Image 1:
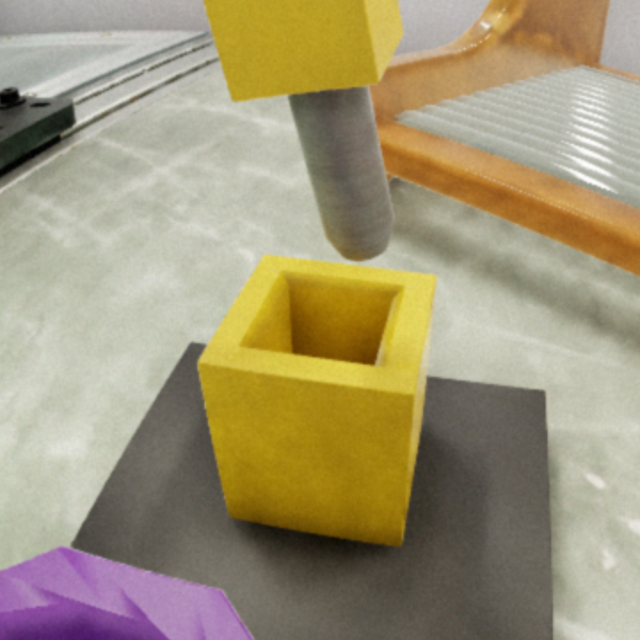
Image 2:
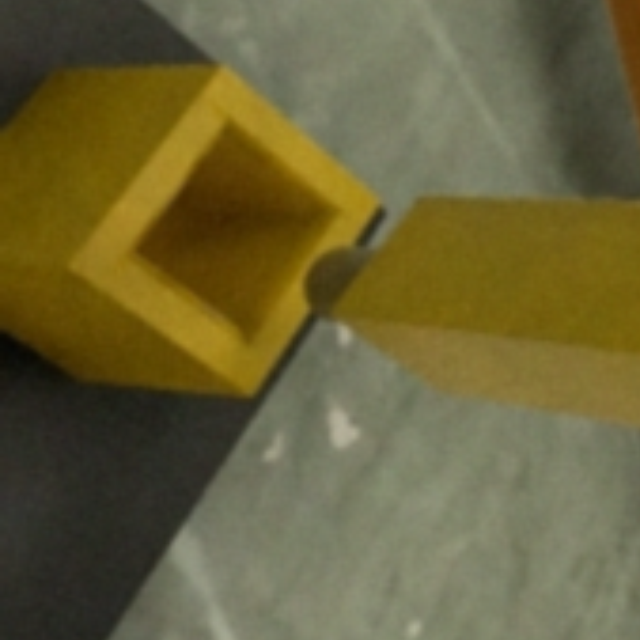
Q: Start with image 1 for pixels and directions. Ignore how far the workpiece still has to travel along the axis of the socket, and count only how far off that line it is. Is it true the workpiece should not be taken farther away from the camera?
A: No
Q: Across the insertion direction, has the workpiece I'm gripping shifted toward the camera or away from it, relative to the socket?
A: It has shifted toward the camera.
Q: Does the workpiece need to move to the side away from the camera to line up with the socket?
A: Yes
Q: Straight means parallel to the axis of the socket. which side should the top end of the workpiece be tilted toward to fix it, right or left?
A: right
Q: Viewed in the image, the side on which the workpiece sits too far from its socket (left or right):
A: Right
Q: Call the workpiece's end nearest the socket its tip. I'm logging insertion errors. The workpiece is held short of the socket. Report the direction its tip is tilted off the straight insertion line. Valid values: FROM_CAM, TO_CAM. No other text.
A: FROM_CAM
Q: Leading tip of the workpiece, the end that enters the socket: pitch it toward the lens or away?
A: Toward the lens
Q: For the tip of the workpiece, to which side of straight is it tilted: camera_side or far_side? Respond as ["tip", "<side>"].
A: ["tip", "far_side"]
